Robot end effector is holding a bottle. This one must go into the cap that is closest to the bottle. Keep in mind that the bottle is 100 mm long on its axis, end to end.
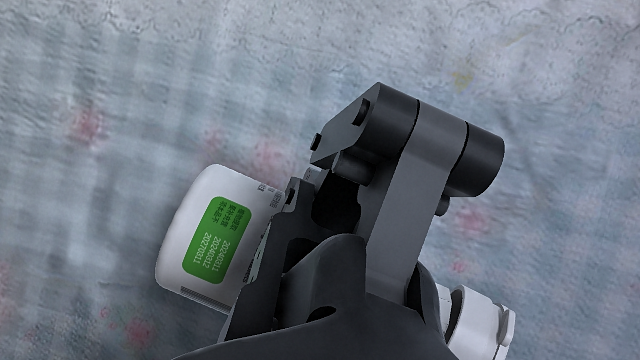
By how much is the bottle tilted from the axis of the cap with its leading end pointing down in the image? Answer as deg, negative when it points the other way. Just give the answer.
-4
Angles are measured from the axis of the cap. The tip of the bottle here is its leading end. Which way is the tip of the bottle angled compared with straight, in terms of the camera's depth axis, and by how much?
Away from the camera, 8°
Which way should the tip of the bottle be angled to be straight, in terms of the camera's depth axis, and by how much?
Toward the camera, 8°
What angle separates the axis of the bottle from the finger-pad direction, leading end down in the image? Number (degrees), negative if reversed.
0
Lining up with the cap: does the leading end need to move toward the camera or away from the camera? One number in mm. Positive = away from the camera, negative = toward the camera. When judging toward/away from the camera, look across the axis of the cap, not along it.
-2.6
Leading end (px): (429, 326)
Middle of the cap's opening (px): (440, 330)
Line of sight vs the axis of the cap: 76°
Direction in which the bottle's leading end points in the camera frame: [0.91, 0.40, 0.04]
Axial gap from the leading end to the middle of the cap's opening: 3.4 mm
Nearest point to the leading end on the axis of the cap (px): (431, 326)
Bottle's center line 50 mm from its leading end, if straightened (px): (312, 264)
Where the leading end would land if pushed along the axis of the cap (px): (438, 330)
